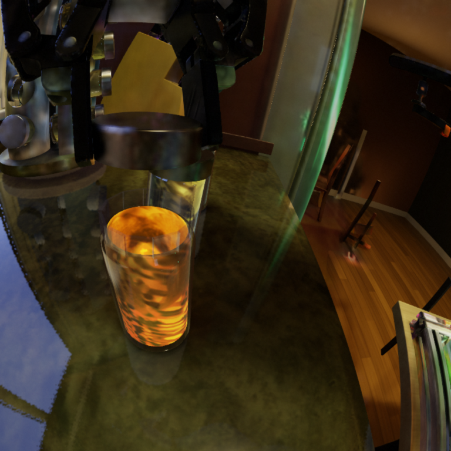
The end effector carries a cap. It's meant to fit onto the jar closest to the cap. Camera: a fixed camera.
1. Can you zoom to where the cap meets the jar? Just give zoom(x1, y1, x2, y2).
zoom(90, 80, 270, 260)
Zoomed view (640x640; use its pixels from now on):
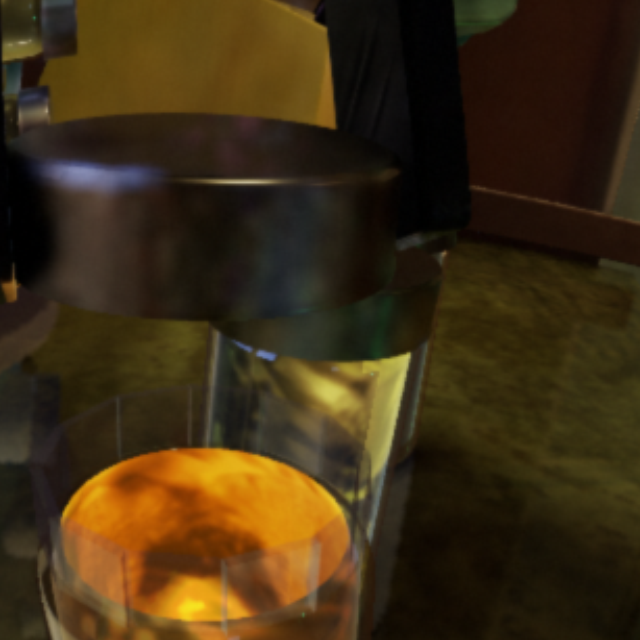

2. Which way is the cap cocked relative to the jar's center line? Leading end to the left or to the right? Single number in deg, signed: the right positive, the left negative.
+1

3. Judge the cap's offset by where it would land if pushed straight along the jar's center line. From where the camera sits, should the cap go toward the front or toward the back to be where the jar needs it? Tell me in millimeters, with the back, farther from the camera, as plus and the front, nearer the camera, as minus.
-11.4 mm

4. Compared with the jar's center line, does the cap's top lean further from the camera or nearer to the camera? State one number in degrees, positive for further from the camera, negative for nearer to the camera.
0

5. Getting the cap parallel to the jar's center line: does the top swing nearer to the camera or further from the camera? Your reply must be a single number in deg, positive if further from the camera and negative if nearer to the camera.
0
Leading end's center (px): [200, 249]
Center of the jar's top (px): [203, 457]
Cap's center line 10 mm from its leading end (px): [206, 164]
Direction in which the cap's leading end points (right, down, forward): [-0.18, 0.82, 0.54]
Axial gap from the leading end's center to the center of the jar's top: 20.9 mm
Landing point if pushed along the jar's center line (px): [192, 410]
